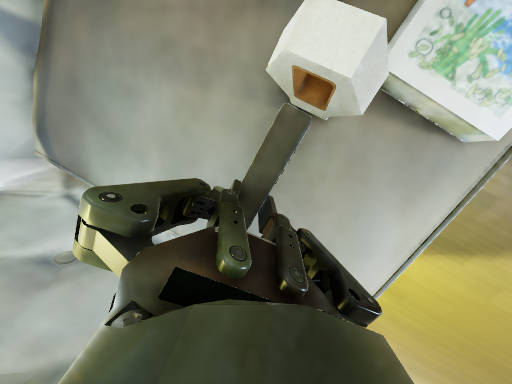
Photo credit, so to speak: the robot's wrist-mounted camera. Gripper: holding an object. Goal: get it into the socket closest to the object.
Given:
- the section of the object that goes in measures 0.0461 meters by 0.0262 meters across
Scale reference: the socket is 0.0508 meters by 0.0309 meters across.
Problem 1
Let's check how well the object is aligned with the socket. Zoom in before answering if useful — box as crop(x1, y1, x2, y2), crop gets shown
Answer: crop(130, 20, 370, 260)
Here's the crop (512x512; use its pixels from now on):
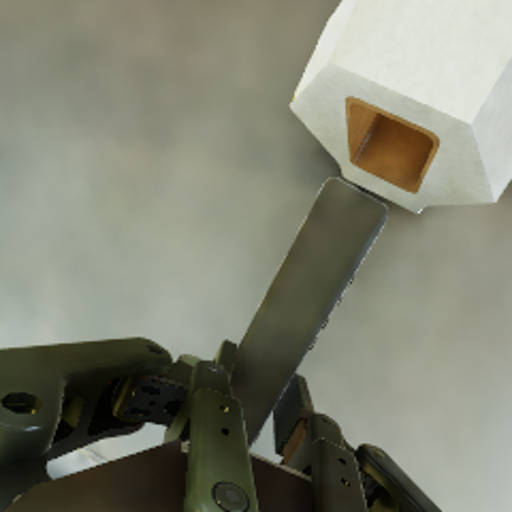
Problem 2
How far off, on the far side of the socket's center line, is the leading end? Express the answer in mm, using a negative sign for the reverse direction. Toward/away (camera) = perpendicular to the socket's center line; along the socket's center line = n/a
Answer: 0.6
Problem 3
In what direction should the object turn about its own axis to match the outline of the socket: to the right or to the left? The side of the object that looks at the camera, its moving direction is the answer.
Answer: left
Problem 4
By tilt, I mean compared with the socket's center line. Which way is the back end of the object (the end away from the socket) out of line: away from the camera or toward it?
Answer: Away from the camera
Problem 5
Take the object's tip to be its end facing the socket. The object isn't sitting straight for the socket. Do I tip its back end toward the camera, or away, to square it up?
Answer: Toward
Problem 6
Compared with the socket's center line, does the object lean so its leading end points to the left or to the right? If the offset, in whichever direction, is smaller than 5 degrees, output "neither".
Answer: neither
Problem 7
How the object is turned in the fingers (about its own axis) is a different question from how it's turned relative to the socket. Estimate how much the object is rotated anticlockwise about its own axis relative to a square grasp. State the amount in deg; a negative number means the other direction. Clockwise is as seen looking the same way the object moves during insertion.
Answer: 12
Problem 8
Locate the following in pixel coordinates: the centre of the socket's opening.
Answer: (386, 153)
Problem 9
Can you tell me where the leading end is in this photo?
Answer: (356, 202)
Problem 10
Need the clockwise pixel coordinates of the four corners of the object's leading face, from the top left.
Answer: (331, 171), (393, 206), (374, 225), (329, 199)
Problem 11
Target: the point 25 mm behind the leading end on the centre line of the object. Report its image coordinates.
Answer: (324, 259)
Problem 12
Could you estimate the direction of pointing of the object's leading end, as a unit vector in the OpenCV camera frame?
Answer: [0.47, -0.83, -0.29]
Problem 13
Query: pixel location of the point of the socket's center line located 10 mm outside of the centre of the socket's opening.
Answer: (372, 178)
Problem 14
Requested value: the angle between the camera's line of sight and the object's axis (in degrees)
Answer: 78
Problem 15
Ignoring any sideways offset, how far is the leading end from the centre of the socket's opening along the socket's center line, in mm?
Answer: 20.1 mm
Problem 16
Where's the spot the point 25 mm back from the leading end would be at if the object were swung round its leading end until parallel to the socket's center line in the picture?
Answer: (325, 259)
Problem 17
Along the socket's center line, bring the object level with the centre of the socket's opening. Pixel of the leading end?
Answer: (383, 152)
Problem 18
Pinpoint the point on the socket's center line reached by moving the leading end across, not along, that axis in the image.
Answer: (358, 203)
